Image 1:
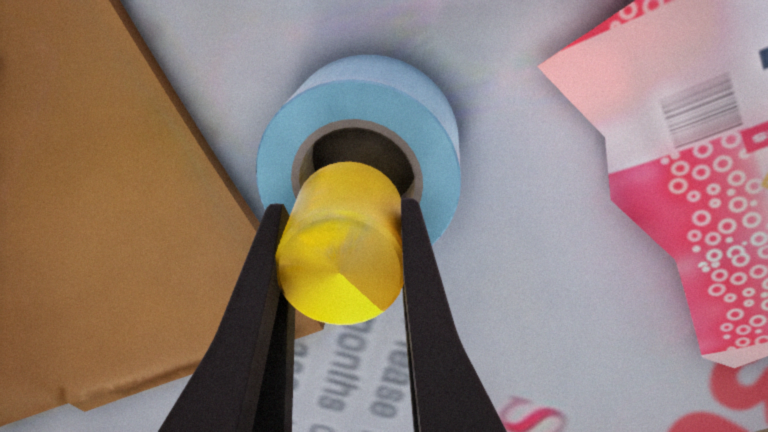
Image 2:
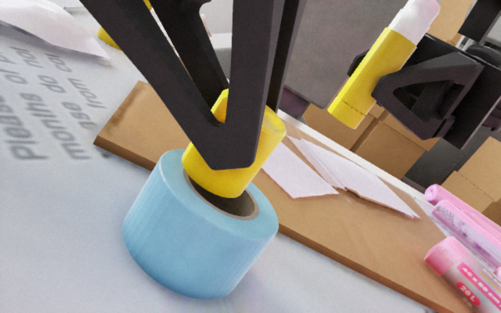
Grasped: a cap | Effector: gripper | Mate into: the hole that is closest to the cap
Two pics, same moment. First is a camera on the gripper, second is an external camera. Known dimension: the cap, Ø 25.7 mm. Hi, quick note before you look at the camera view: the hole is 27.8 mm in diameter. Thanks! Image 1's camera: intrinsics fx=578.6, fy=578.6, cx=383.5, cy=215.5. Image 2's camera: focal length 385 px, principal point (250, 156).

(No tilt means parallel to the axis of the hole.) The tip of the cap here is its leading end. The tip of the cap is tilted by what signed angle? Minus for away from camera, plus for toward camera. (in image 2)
-5°
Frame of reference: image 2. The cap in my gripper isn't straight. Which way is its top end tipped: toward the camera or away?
Toward the camera.
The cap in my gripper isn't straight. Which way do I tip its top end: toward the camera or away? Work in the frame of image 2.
Away from the camera.
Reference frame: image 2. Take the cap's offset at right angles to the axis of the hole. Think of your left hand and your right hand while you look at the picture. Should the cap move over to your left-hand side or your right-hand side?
It should move over to the right-hand side.
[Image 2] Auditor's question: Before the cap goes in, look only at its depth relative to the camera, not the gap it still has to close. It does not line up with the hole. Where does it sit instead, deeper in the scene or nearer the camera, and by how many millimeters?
Deeper in the scene, 3 mm
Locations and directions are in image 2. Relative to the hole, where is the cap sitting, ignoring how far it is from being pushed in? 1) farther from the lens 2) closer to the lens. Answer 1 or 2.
1
